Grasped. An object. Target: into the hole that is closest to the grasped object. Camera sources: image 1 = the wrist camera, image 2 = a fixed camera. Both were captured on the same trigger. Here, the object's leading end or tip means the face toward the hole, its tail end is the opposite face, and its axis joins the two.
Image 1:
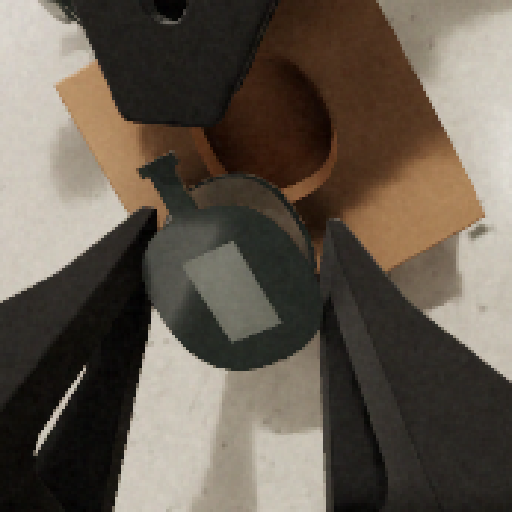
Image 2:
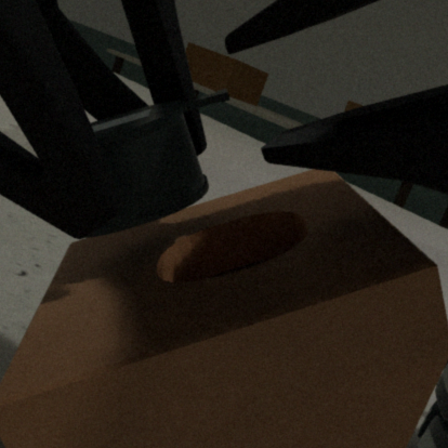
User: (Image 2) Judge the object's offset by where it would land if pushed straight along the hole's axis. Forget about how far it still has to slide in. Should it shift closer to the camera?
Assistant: Yes
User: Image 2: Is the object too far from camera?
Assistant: Yes
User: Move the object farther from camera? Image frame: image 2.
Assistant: No
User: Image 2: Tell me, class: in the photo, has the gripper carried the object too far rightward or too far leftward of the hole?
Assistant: It has carried it too far leftward.
